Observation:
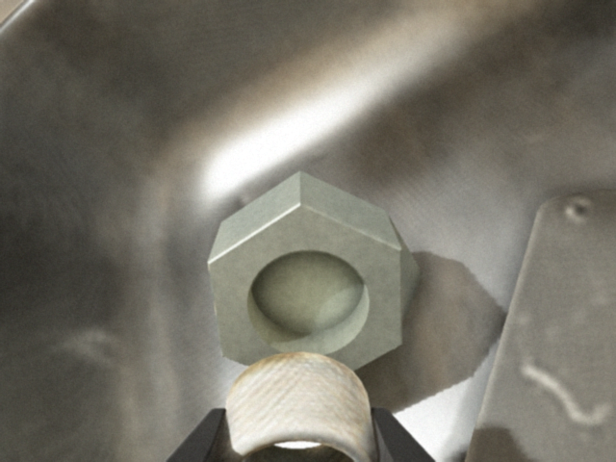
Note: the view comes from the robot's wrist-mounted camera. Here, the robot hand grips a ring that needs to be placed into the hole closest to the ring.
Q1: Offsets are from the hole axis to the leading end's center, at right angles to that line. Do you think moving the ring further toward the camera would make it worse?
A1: No

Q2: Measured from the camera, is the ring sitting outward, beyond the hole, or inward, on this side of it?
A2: Outward

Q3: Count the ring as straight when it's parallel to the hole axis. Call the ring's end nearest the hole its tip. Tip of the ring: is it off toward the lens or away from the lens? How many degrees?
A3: Toward the lens, 5°

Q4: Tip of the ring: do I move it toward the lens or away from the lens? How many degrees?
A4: Away from the lens, 5°

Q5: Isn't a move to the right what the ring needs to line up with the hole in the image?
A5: Yes

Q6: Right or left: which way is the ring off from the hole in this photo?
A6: It's off to the left.

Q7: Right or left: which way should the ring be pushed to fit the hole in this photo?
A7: It should be pushed to the right.
